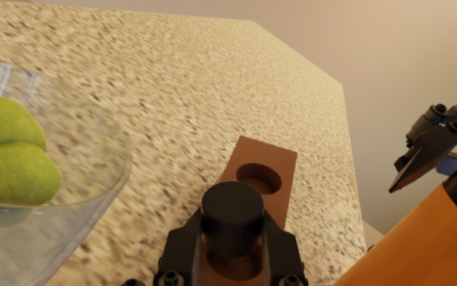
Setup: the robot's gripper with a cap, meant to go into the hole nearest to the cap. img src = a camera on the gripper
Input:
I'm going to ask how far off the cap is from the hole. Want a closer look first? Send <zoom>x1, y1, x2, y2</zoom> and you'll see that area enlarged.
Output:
<zoom>170, 126, 330, 286</zoom>
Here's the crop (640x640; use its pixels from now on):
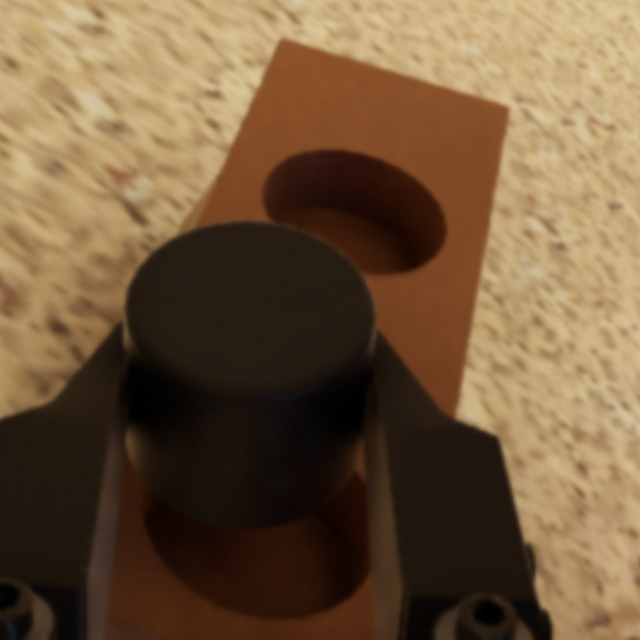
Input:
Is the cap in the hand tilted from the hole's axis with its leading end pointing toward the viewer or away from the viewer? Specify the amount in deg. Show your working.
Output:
If it were straight, the cap would be seen about 43° from end-on
It's seen about 41° from end-on
Its tail end leans 43 - 41 = 2° toward the viewer, so its leading end points away from the viewer
Answer: away, 2°
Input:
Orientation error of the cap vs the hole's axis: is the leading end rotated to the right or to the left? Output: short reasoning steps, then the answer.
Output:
Leading end at [243, 431]
20 mm back along its center line: [249, 322]
If it were straight, that would be at [274, 323]
The difference has a component of 24.0 px to the left
At about 8.1 px/mm, that's 24.0 / 8.1 = 3.0 mm
Its tail end leans asin(3.0 / 20) = 9° that way, so its leading end points to the right
Answer: right
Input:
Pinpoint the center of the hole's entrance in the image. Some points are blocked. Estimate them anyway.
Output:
[261, 511]
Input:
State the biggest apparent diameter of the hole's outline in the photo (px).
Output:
245 px
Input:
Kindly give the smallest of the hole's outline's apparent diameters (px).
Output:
193 px
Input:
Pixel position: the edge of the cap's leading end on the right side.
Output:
[360, 456]
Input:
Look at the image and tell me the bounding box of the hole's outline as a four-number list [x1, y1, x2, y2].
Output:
[141, 417, 380, 619]
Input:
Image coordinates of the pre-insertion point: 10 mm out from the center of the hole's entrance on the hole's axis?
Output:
[276, 463]
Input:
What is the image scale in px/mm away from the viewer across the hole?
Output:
5.8
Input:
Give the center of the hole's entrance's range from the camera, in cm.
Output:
20.8 cm
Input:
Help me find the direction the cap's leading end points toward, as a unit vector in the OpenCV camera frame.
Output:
[-0.03, 0.82, 0.57]
